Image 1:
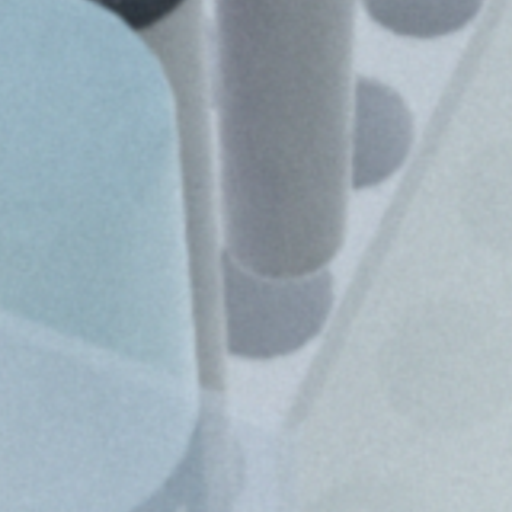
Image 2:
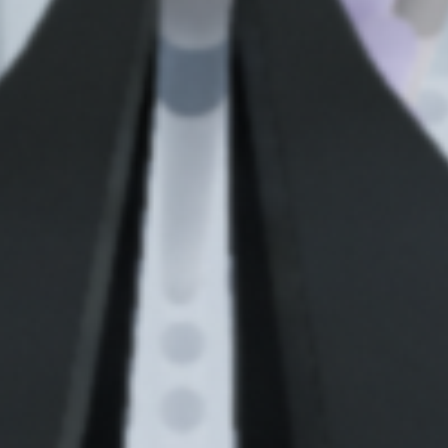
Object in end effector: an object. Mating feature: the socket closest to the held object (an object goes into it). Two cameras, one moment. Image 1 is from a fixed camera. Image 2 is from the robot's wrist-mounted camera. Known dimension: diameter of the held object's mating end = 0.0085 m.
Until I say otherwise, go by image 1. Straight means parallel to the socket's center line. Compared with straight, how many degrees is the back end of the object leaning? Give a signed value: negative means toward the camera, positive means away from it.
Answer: +5.9°
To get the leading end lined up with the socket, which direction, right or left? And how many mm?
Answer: 2 mm left
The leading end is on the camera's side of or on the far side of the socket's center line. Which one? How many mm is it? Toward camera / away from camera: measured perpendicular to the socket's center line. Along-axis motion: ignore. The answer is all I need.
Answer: 2 mm to the far side
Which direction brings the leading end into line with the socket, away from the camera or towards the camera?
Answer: Towards
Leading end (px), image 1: (284,236)
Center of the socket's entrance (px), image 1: (262,293)
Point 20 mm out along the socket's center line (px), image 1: (256,138)
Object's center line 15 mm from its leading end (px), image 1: (285,97)
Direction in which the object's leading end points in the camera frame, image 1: [-0.12, 0.71, 0.70]
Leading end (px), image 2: (180,285)
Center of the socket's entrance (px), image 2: (182,278)
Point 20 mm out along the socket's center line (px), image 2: (180,241)
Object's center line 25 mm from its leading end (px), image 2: (182,252)
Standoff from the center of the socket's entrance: 3 mm
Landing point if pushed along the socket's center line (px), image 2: (180,291)
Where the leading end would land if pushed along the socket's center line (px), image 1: (285,260)
